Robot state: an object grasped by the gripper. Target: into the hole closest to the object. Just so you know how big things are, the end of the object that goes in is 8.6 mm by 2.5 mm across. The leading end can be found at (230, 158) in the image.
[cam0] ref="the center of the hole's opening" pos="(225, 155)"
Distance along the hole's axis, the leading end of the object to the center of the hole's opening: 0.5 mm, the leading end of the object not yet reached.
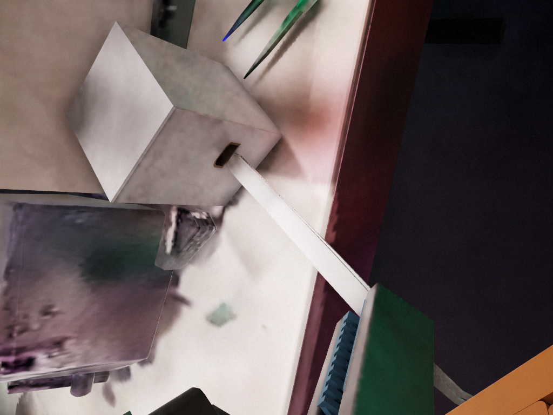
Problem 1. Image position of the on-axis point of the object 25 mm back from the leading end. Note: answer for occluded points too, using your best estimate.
(269, 199)

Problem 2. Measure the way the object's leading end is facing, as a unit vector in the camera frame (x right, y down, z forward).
[-0.65, -0.69, 0.31]

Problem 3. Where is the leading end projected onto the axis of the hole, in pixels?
(226, 156)

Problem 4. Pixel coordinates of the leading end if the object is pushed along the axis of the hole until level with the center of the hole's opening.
(230, 157)

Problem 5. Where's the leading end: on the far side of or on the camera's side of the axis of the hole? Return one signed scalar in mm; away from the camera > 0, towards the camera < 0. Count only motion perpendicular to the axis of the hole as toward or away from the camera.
4

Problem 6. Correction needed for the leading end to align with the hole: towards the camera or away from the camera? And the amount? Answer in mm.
4 mm towards

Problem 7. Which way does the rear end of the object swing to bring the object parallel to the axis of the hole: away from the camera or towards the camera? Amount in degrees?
5.4° towards

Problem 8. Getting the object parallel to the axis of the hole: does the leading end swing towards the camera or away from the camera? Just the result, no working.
away

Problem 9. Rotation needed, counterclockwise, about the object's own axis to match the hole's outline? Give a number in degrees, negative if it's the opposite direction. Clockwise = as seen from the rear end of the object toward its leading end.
0.8
